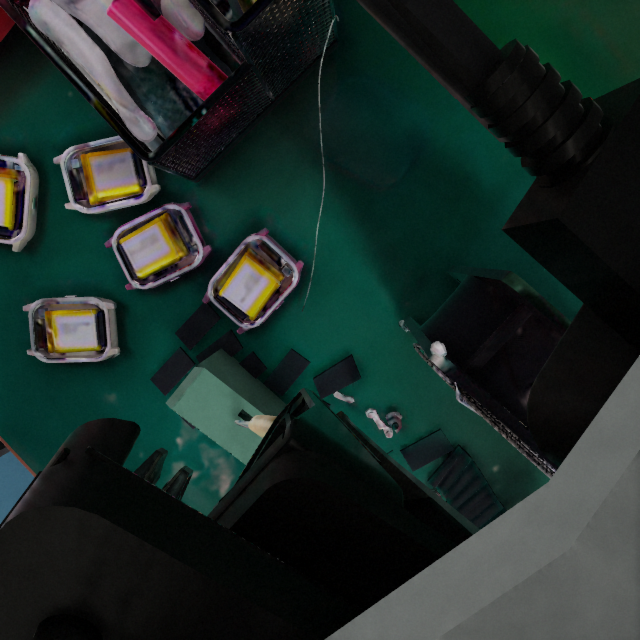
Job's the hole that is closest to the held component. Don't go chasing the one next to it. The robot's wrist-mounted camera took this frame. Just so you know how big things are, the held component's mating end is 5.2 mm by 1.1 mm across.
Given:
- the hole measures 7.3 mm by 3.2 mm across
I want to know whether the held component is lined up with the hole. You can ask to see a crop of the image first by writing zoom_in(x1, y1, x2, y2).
zoom_in(200, 360, 300, 460)
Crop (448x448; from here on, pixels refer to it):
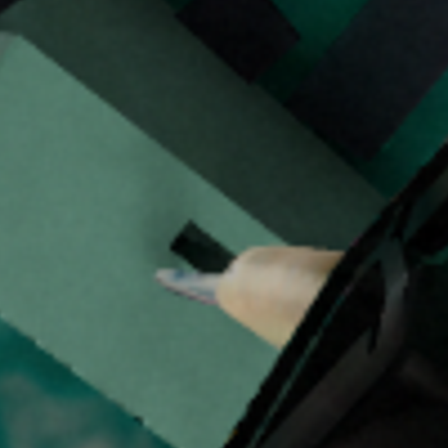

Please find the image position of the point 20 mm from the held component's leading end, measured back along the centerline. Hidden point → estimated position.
(221, 292)

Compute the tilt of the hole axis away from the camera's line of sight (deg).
13

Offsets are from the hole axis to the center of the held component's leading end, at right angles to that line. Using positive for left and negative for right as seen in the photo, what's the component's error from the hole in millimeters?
+4.1 mm

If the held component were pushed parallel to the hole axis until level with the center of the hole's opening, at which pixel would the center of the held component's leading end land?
(165, 280)

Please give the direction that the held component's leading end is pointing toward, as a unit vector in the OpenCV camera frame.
[-0.36, 0.13, 0.92]

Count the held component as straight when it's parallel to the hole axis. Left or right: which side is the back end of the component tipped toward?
Right

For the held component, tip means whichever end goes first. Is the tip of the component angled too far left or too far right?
Too far left

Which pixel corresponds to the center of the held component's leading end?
(168, 282)

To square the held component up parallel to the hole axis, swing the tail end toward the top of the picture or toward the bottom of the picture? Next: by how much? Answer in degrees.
3 degrees down

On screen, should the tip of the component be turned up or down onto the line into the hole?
up

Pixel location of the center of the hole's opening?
(209, 257)

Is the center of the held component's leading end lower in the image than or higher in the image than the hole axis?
lower

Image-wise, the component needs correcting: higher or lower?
Higher

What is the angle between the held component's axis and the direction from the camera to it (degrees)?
13
